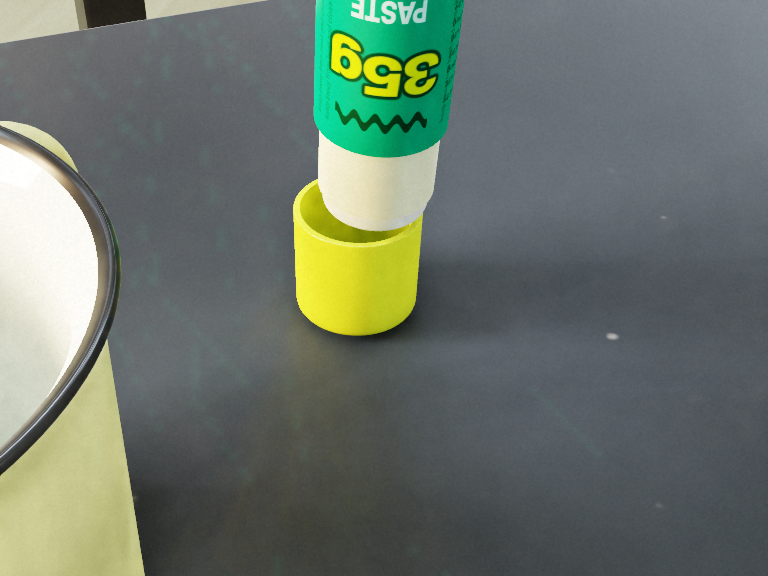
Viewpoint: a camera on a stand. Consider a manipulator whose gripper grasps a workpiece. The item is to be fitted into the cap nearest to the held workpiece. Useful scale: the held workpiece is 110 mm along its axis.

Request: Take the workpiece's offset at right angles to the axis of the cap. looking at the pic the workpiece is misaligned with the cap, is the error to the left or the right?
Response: to the right
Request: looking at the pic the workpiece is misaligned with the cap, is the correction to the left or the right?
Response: to the left
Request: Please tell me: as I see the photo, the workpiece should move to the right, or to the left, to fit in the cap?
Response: To the left
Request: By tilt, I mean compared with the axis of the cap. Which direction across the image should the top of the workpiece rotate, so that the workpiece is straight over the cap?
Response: Left
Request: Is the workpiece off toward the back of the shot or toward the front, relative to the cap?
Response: Toward the back
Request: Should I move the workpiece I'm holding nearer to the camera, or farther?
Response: I should move it nearer.
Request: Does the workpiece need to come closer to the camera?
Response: Yes.
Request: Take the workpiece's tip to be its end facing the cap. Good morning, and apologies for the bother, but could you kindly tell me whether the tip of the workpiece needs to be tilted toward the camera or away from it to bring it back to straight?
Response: Toward
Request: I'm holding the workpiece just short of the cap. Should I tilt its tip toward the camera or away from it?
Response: Toward the camera.
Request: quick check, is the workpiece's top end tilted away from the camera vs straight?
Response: no
